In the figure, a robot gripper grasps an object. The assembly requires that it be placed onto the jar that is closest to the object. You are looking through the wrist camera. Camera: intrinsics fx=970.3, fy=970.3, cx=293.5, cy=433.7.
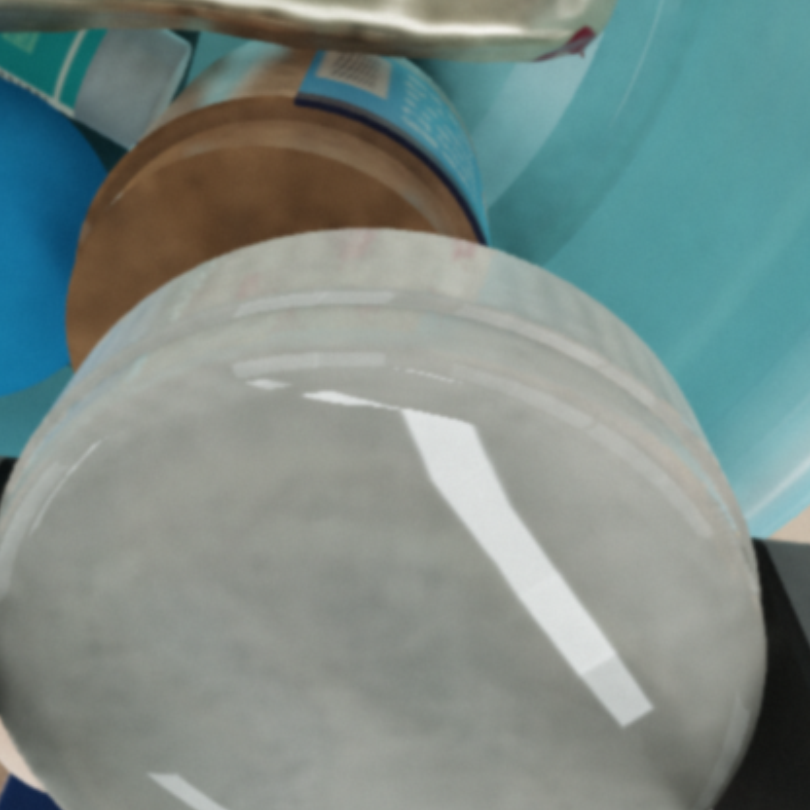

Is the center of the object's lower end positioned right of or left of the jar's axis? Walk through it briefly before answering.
Leading end at (366, 547), jar at (268, 354)
Gap along the axis ≈ 46.1 mm
Pushed straight on, it lands at (384, 347)
Its miss has a component of 112.9 px right
Scale that way ≈ 6.79 px/mm
Offset = 112.9 / 6.79 = 16.6 mm
So: right

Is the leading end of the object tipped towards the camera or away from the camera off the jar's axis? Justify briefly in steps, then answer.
Leading end at (366, 547)
20 mm back along its center line: (354, 682)
If it were straight, that would be at (353, 689)
The difference has a component of 7.4 px towards the camera
At about 7.96 px/mm, that's 7.4 / 7.96 = 0.9 mm
Its back end leans asin(0.9 / 20) = 3° that way, so its leading end points away from the camera
So: away

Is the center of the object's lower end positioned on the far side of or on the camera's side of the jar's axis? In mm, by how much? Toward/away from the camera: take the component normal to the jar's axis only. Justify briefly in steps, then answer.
Leading end at (366, 547), jar at (268, 354)
Gap along the axis ≈ 46.1 mm
Pushed straight on, it lands at (384, 347)
Its miss has a component of 29.7 px towards the camera
Scale that way ≈ 6.01 px/mm
Offset = 29.7 / 6.01 = 4.9 mm
So: 4.9 mm to the camera's side

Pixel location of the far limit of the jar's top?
(241, 516)
